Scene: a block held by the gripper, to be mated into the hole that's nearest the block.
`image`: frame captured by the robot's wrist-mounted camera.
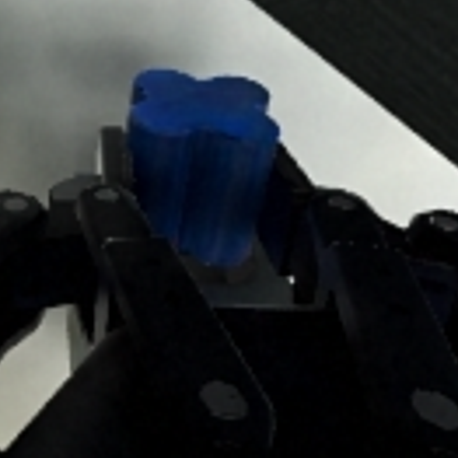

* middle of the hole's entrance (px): (179, 239)
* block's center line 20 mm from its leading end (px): (190, 164)
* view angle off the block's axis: 51°
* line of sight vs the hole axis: 53°
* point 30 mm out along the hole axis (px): (191, 151)
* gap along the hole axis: 6.7 mm
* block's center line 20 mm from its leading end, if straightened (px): (190, 162)
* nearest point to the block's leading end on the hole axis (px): (181, 221)
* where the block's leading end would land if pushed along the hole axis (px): (179, 240)
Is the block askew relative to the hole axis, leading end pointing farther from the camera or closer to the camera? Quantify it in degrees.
3° farther
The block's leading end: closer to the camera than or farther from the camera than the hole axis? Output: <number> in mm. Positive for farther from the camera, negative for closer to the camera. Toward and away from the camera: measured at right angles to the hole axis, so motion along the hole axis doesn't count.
-0.3
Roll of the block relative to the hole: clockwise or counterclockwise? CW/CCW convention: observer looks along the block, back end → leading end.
clockwise
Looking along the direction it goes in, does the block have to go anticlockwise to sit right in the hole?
Yes
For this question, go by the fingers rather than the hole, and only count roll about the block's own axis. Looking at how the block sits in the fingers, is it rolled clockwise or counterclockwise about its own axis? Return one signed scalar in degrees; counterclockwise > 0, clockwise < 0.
-7
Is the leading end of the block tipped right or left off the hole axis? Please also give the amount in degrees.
1° left
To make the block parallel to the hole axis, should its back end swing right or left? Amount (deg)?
1° left
